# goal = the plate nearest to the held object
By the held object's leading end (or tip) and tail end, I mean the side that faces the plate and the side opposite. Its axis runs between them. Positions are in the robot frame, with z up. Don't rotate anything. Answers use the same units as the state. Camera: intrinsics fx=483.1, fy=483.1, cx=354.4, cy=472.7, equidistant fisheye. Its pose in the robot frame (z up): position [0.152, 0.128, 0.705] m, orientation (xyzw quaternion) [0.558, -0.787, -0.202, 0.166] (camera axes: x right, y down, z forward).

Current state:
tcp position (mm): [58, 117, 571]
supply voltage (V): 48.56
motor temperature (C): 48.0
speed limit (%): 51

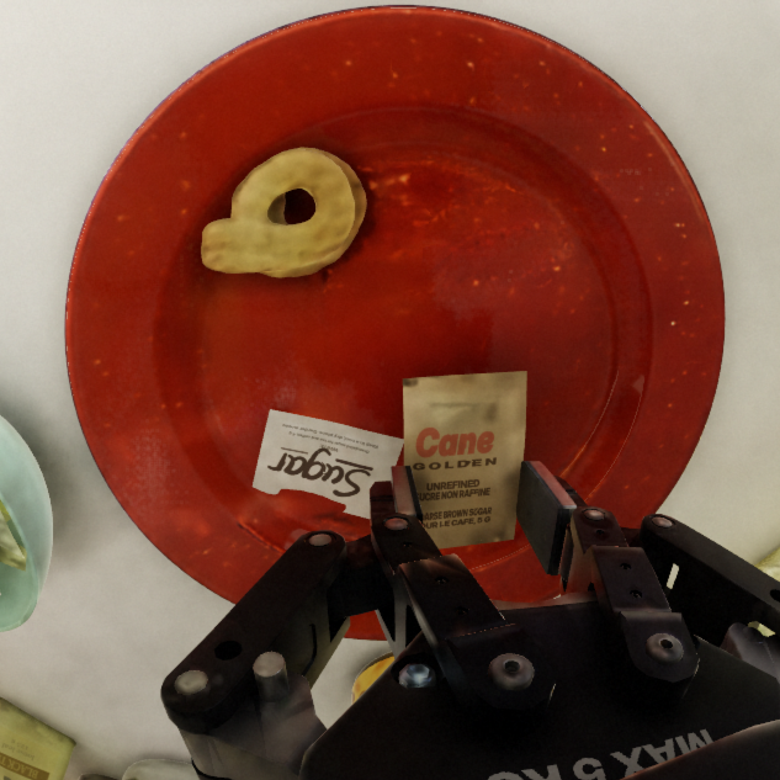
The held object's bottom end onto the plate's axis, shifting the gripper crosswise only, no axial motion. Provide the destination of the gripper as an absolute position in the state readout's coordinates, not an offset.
[80, 121, 571]
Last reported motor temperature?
48.0 C
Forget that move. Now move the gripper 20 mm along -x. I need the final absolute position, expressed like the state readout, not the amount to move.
[38, 117, 571]
